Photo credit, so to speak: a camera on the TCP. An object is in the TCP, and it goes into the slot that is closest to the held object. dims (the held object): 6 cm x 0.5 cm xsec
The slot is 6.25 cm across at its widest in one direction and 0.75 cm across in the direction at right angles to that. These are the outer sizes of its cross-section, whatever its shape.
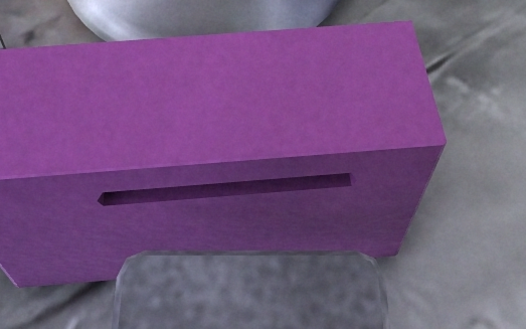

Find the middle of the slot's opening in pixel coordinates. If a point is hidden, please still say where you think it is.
(227, 189)
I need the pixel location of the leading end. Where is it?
(250, 250)
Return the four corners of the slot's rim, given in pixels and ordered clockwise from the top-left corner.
(93, 193), (358, 172), (354, 185), (99, 206)
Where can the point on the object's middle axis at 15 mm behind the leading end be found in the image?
(250, 320)
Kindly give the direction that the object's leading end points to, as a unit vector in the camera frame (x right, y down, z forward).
[0.00, -0.81, 0.58]
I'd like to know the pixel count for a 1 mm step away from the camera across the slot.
1.8
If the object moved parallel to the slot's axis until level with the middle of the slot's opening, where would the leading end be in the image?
(245, 191)
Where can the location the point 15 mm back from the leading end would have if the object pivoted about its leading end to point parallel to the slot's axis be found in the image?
(256, 319)
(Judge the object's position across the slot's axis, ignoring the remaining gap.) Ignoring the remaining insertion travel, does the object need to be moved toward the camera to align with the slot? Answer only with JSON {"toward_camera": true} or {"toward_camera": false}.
{"toward_camera": true}
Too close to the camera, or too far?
Too far.
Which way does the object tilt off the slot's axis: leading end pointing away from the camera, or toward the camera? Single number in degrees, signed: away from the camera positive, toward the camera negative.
-3
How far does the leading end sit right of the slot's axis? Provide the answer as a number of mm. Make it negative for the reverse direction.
4.1
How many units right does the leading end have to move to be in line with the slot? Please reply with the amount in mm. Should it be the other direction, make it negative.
-4.1
